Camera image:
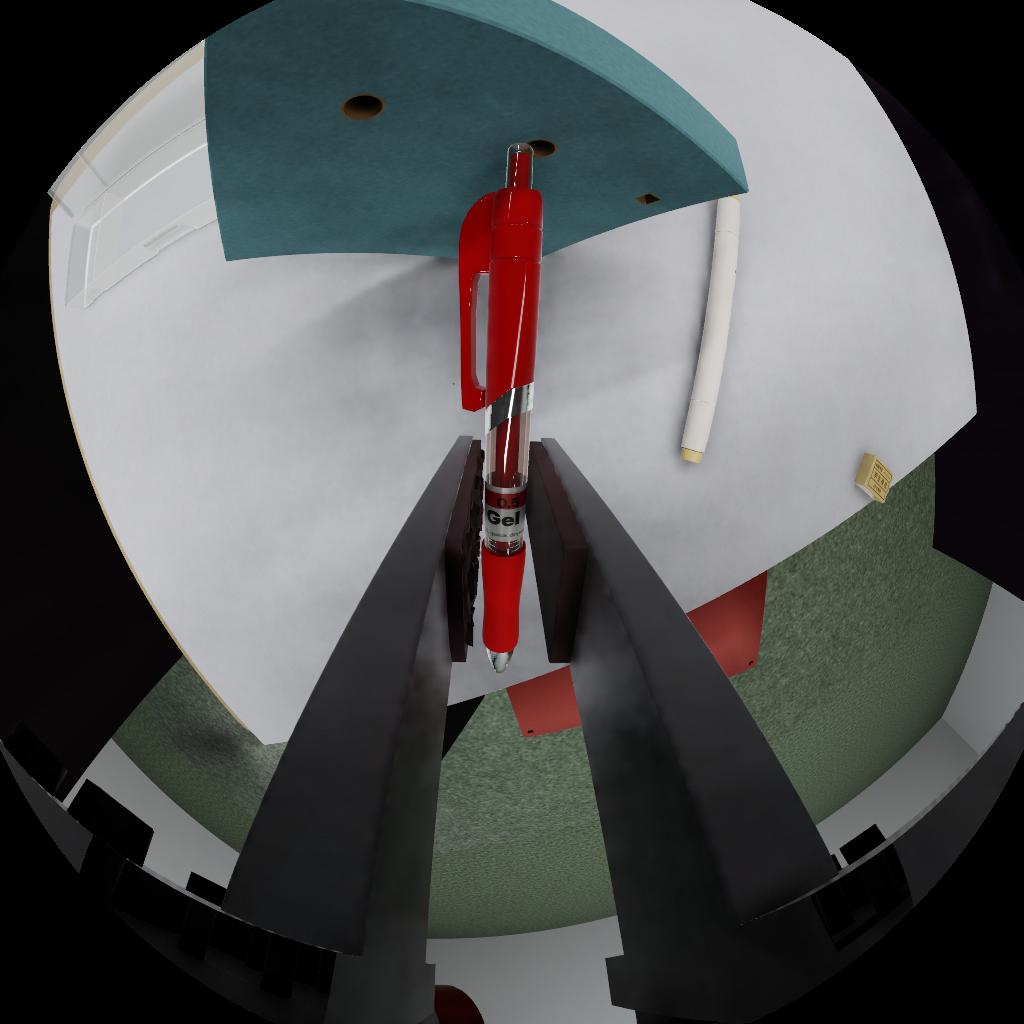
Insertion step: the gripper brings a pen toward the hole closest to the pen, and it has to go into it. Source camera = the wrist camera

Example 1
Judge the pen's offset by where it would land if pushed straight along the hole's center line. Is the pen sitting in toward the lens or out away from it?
in
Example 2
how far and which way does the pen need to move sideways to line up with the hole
4 mm right
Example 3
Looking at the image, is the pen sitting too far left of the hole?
Yes
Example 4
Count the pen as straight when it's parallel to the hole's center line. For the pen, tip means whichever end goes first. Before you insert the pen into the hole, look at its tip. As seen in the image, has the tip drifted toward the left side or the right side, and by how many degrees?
The right side, 6 degrees
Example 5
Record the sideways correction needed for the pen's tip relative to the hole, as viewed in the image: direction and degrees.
Left, 6°
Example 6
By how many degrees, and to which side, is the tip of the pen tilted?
6° to the right
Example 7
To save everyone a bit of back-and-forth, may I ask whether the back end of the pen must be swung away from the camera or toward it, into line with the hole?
Toward
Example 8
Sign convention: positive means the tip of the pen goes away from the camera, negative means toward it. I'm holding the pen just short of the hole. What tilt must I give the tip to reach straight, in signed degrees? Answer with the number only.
12
